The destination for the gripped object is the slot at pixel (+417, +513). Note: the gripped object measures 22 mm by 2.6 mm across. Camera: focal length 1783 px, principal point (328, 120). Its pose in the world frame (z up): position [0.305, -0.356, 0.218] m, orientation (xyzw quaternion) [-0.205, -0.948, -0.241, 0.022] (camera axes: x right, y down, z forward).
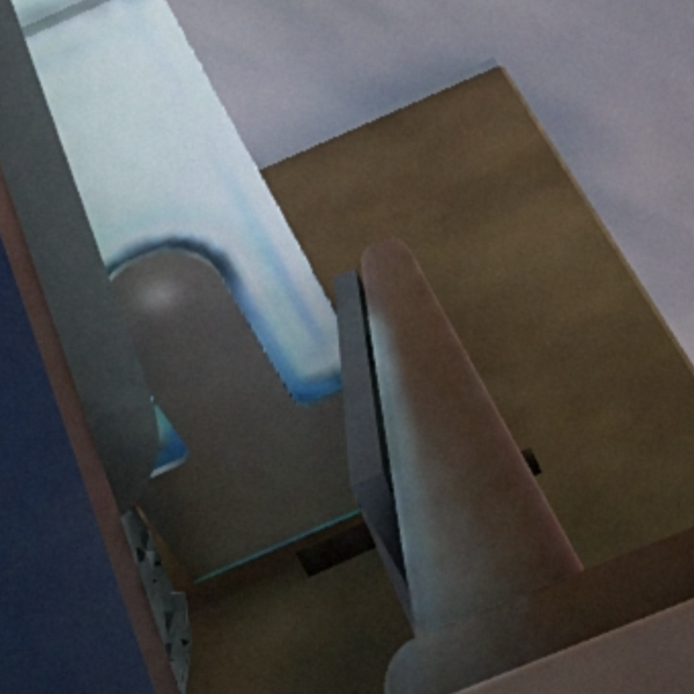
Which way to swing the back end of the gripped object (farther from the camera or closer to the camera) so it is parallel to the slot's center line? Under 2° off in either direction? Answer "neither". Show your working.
If it were straight, the gripped object would be seen about 51° from end-on
It's seen about 39° from end-on
Its back end leans 51 - 39 = 12° closer to the camera, so its leading end points farther from the camera
=> farther
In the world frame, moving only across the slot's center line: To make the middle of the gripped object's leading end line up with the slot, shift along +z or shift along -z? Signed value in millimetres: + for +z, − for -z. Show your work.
Move right ≈ 9.0 mm, along [-0.99, 0.00, -0.16]
Move farther from the camera ≈ -1.7 mm, along [0.16, 0.00, -0.99]
z: 9.0 × -0.16 + -1.7 × -0.99 = 0.2 mm
=> 0.2
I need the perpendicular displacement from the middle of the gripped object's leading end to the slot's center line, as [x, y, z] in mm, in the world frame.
[-9.1, 0.0, 0.2]
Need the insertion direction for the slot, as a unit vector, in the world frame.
[0.00, 1.00, 0.00]
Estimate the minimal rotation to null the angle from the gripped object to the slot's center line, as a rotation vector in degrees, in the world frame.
[13, 0, 0]
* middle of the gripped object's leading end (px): (309, 527)
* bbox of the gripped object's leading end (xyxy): [193, 467, 427, 588]
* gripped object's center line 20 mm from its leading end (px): (225, 395)
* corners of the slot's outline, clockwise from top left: (295, 552), (530, 447), (542, 472), (301, 580)
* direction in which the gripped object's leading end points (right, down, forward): [0.33, 0.68, 0.65]
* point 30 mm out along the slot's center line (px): (285, 254)
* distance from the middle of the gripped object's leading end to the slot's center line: 9.1 mm
